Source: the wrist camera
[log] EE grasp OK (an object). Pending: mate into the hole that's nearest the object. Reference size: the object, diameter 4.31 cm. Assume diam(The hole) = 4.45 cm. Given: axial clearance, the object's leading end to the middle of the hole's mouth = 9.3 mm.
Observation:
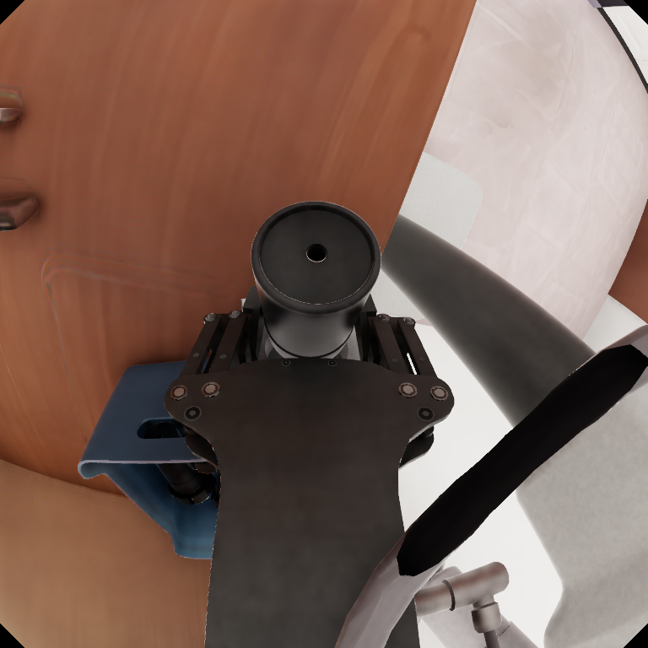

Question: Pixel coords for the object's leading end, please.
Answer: [308, 325]

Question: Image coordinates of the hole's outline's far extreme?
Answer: [309, 317]

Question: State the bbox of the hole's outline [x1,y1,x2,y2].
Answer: [265, 316, 348, 381]

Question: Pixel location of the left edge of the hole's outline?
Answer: [265, 342]

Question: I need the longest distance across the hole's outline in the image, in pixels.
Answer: 83

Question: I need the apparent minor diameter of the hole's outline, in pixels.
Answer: 64

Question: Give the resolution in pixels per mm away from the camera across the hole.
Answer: 1.4

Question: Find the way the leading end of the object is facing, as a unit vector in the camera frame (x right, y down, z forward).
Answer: [-0.08, 0.30, 0.95]

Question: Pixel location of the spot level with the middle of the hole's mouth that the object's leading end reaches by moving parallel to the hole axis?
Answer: [307, 337]

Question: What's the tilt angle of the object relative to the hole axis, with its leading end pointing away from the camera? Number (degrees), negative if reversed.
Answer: +26

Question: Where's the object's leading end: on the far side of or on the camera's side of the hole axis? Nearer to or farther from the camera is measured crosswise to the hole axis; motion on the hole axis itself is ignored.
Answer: far side

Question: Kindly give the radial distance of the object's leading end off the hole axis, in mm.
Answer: 6.7
